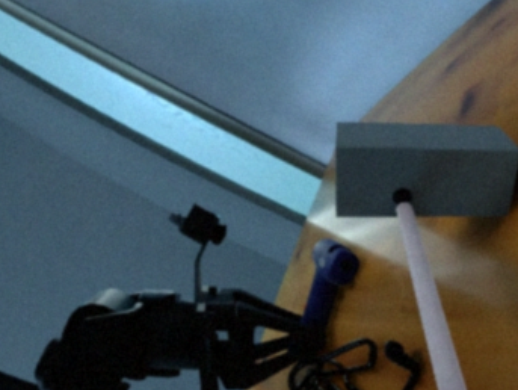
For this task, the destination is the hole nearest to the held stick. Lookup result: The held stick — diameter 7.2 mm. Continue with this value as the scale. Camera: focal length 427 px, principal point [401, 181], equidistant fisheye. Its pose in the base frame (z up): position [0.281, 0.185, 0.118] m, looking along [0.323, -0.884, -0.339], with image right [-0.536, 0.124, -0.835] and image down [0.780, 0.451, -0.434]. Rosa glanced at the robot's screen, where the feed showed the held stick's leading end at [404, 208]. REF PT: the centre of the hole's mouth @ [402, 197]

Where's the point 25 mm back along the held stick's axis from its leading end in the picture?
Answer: [412, 239]
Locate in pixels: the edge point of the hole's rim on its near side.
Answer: [400, 188]
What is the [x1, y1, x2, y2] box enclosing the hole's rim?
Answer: [392, 188, 412, 205]
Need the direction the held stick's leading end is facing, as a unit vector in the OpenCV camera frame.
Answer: [-0.13, -0.44, 0.89]
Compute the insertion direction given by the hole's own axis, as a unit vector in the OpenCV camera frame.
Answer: [-0.12, -0.45, 0.88]
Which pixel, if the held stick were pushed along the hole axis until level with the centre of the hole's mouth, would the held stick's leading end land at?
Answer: [403, 207]
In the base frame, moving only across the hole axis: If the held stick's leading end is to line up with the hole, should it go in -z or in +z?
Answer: +z
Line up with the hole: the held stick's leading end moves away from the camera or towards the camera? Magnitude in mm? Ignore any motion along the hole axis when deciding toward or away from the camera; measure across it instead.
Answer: 6 mm towards
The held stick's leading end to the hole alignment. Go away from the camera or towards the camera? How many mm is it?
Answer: 6 mm towards
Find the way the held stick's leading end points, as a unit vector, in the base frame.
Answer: [0.01, -1.00, -0.01]
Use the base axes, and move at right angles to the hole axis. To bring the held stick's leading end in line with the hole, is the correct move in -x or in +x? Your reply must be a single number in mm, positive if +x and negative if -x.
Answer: -4
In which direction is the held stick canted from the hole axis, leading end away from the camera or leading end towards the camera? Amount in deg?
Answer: 1° away
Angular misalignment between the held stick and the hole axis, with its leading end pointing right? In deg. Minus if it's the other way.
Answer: 0
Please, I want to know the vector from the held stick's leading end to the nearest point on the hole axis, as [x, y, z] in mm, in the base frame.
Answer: [-4.2, 0.0, 3.6]
